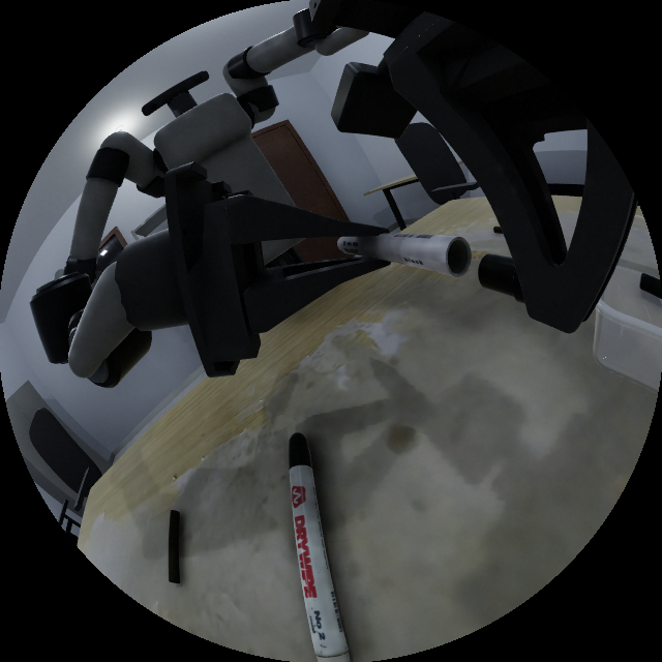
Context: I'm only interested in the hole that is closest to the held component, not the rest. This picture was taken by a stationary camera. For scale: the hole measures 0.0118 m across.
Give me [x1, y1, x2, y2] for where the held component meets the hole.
[420, 230, 530, 340]
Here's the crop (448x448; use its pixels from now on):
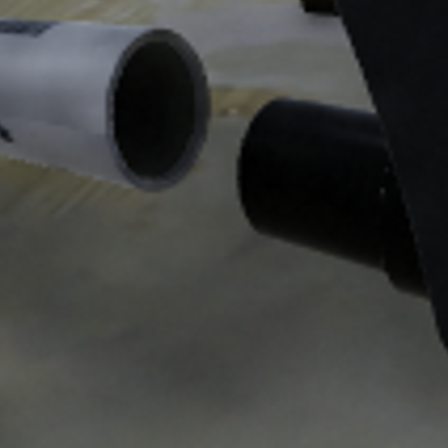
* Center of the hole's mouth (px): (161,111)
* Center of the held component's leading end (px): (274,167)
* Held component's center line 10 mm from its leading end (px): (375,190)
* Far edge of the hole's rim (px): (204,120)
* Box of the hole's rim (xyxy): [113, 40, 204, 181]
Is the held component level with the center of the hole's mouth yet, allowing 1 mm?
No
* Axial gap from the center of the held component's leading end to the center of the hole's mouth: 8.5 mm
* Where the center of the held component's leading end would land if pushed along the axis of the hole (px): (198,149)
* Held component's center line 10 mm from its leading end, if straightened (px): (375,194)
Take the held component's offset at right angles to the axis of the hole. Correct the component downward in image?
No
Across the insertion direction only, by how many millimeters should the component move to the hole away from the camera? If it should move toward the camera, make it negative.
-5.8 mm
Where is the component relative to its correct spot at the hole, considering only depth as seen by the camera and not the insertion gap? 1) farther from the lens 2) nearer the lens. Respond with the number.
1
